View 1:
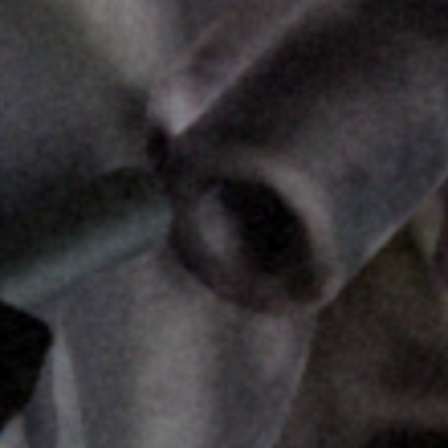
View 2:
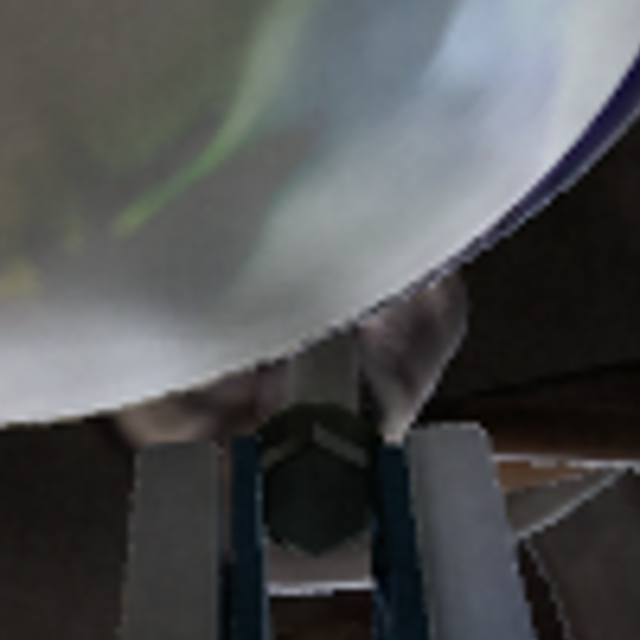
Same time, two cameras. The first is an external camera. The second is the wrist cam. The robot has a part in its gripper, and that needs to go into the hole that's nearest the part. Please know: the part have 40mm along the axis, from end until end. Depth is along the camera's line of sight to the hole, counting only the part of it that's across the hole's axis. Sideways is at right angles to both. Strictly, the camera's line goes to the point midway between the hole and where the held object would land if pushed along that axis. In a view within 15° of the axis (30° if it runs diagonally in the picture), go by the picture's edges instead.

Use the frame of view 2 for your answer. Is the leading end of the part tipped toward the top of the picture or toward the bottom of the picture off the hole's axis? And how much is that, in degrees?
down, 7°

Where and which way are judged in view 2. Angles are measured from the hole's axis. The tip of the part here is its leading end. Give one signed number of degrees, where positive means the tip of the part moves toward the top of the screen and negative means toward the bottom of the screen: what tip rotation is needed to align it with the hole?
7

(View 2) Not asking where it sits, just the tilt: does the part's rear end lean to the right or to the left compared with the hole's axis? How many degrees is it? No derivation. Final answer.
right, 13°

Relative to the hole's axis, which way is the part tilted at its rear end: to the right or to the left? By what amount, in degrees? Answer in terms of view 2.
right, 13°

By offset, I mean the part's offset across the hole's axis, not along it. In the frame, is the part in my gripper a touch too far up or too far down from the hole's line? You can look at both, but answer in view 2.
up

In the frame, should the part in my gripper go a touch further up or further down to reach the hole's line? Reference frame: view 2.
down
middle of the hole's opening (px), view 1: x=241, y=230
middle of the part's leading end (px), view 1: x=141, y=204
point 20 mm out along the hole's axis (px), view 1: x=74, y=399
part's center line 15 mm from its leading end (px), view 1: x=5, y=276
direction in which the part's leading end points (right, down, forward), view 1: [0.57, -0.37, 0.74]
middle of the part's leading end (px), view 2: x=324, y=350
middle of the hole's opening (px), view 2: x=331, y=399
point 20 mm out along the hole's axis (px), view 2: x=272, y=494
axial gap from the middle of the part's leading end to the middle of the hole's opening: 3.1 mm
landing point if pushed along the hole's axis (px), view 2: x=333, y=337
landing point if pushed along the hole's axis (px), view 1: x=167, y=179
